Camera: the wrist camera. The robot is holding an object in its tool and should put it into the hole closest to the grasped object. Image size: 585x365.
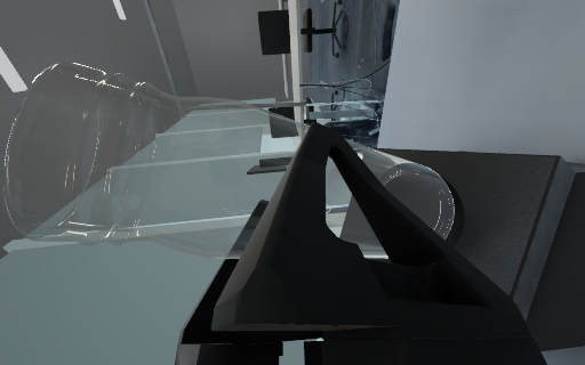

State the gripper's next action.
Swing the object's rear end 3 deg up in the image and 2 deg towards the camera, pivoting on its leading end. Shift the object 3.0 mm down in the image. Then slide it straight in.
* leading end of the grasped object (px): [404, 209]
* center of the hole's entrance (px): [410, 215]
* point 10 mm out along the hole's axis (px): [401, 213]
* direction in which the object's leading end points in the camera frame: [0.87, 0.17, 0.46]
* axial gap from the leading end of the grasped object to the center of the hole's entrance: 8.6 mm
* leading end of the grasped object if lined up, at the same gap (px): [403, 213]
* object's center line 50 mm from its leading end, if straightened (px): [354, 197]
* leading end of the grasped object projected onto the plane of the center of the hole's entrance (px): [411, 211]
